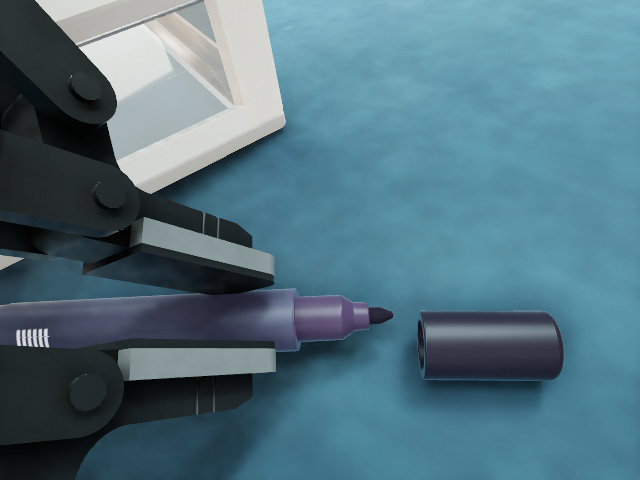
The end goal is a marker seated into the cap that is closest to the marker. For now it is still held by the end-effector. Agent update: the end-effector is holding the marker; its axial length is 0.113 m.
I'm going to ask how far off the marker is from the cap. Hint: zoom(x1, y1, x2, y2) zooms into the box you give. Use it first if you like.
zoom(260, 200, 470, 410)
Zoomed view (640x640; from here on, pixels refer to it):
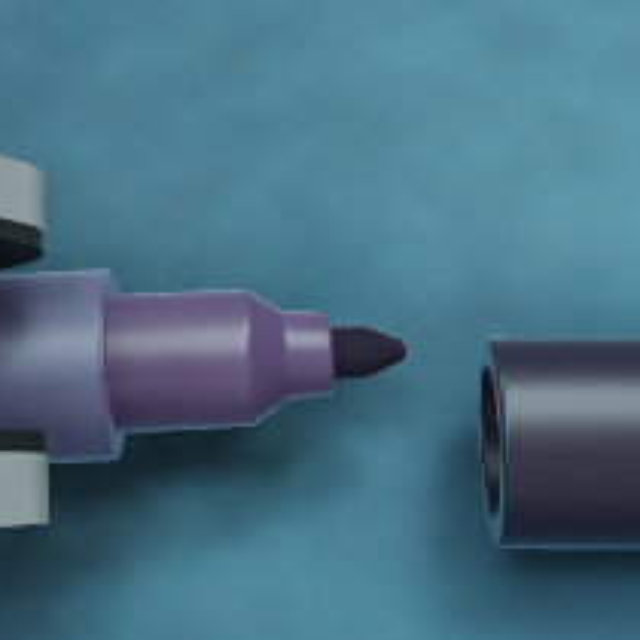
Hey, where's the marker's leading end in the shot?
(405, 349)
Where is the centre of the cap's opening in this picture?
(489, 440)
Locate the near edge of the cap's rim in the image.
(499, 443)
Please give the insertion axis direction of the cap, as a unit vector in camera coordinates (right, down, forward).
[0.99, -0.02, -0.11]
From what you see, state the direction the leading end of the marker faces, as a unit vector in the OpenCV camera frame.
[1.00, -0.06, -0.06]
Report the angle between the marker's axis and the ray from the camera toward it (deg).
84
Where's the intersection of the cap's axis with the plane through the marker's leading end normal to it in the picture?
(408, 440)
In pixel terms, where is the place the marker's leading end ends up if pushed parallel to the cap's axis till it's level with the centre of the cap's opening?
(486, 349)
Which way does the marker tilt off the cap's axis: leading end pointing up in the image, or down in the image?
up
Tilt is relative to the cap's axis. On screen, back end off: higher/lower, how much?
Lower, 3°
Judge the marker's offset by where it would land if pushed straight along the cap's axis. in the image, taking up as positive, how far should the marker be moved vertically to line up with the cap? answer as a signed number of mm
-7.7 mm
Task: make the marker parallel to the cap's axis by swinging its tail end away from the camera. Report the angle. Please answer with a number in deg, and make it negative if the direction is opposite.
+2
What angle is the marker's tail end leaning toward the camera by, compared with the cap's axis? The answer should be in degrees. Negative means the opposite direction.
+2
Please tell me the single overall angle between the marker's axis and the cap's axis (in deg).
3
